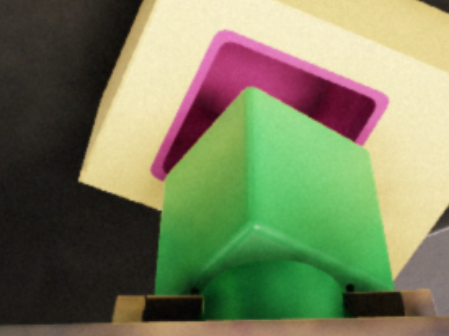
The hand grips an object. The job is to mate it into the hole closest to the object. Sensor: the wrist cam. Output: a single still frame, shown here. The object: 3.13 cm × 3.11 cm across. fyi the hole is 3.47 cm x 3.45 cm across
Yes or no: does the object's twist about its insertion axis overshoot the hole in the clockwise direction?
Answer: Yes

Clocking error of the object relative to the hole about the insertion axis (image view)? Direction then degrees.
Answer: CW 11 deg

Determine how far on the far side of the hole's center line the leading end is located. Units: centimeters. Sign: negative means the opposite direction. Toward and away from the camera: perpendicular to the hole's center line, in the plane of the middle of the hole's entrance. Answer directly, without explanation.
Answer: 0.29

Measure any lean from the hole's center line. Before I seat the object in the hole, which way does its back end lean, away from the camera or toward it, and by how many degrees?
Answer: Away from the camera, by 9 degrees.

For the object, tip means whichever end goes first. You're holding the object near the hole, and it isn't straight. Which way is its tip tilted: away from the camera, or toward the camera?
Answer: toward

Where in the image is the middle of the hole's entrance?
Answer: (266, 137)

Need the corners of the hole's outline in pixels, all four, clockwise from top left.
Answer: (224, 38), (380, 101), (303, 224), (158, 171)

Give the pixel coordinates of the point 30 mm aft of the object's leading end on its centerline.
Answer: (270, 280)

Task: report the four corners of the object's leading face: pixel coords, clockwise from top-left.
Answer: (248, 80), (374, 150), (281, 236), (161, 178)

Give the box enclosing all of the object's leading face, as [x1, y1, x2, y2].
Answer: [161, 80, 374, 236]

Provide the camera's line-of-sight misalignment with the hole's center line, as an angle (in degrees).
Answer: 33°

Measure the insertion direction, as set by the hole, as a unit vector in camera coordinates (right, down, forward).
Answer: [0.01, -0.53, 0.85]

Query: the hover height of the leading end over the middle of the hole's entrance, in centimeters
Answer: 0.58 cm

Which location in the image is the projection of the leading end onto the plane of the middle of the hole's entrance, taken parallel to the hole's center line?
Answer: (265, 148)

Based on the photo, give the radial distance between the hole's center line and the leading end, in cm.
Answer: 0.29 cm
